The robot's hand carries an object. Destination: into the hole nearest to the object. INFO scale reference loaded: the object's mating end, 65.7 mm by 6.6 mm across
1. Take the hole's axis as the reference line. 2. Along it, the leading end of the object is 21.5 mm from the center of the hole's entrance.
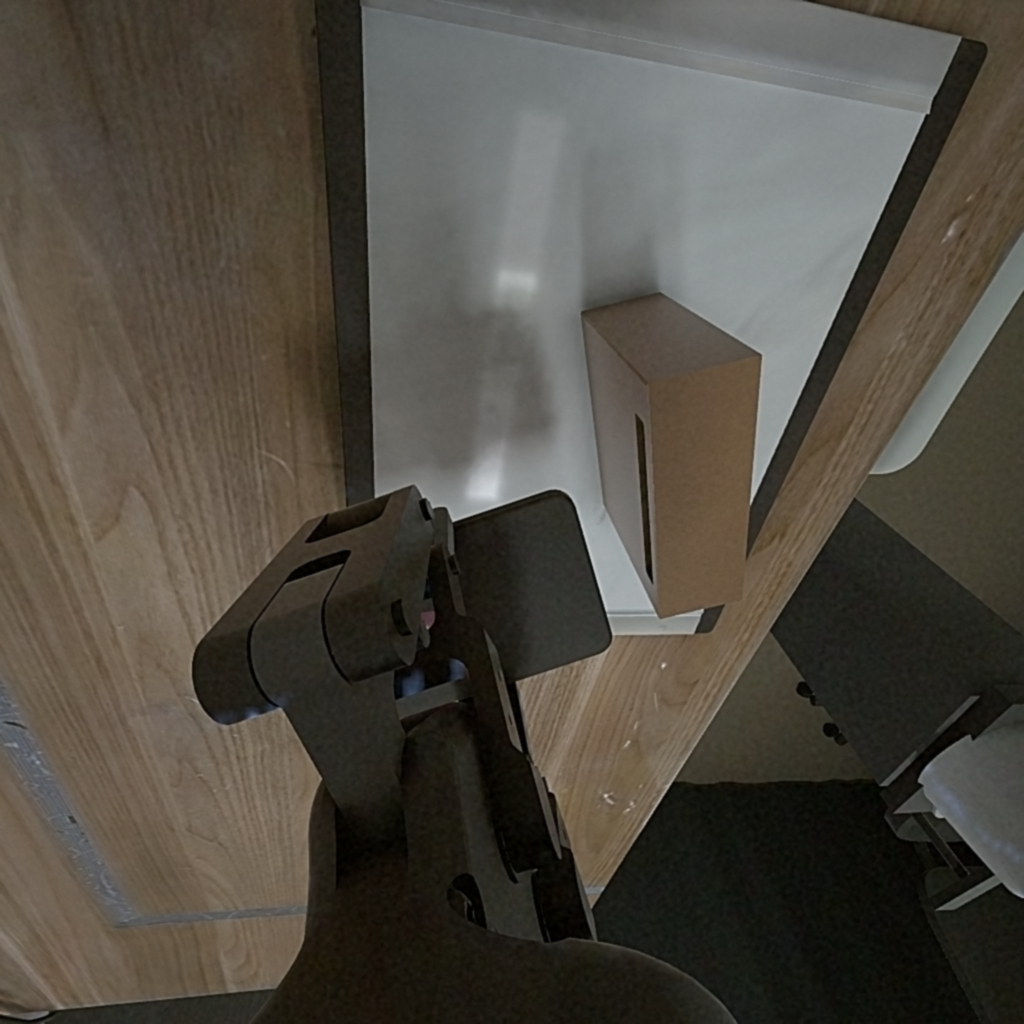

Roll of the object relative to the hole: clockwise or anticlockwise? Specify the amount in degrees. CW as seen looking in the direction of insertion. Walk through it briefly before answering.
Across its leading end, its midline runs from [571, 493] to [613, 637]
Matched to the hole, that would run from [576, 502] to [608, 626]
So it's rolled about 12° anticlockwise
Answer: Anticlockwise, 12 deg

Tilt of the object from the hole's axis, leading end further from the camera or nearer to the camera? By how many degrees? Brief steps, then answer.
If it were straight, the object would be seen about 84° from end-on
It's seen about 85° from end-on
Its rear end leans 85 - 84 = 1° further from the camera, so its leading end points nearer to the camera
Answer: Nearer, 1 deg

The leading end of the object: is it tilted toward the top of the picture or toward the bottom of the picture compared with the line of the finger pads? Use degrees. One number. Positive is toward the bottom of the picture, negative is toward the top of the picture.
0

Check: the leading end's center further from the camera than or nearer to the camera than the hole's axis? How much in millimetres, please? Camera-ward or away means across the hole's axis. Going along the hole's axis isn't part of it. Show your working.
Leading end at [593, 570], hole at [645, 507]
Gap along the axis ≈ 21.5 mm
Pushed straight in, it lands at [654, 555]
Its miss has a component of 3.1 px further from the camera
Scale that way ≈ 0.69 px/mm
Offset = 3.1 / 0.69 = 4.5 mm
Answer: Further, 4.5 mm

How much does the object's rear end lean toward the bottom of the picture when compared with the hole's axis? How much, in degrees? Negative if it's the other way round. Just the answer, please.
5

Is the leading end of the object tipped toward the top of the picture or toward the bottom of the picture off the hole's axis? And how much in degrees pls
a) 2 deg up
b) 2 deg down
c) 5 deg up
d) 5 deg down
c
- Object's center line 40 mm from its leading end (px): [483, 607]
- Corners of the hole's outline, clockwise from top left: [634, 411], [643, 423], [653, 586], [645, 571]
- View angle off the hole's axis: 77 deg
